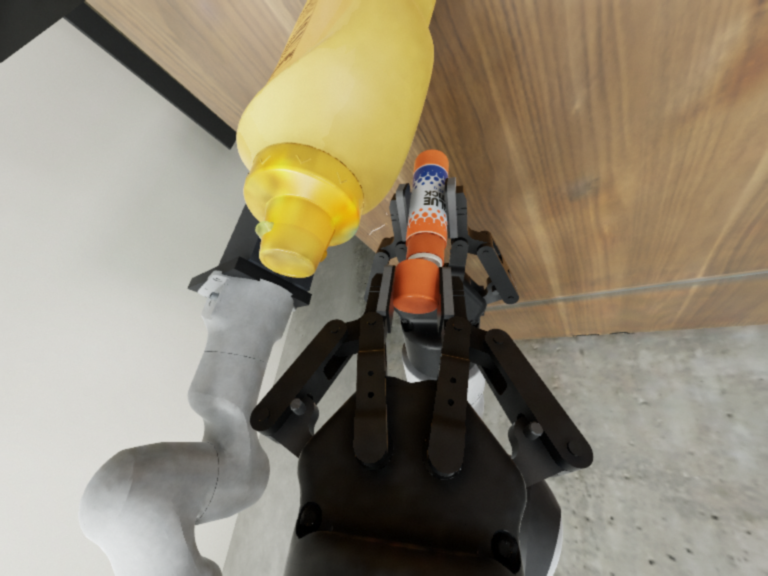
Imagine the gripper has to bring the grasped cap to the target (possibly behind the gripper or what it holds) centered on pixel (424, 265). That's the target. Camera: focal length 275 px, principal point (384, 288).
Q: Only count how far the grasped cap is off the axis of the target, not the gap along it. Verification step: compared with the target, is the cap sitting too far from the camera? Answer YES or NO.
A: NO

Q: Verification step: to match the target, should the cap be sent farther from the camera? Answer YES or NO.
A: YES

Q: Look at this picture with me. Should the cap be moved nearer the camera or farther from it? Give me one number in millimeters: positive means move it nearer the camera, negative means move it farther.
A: -5 mm

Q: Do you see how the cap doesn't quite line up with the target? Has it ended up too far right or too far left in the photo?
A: It's ended up too far left.
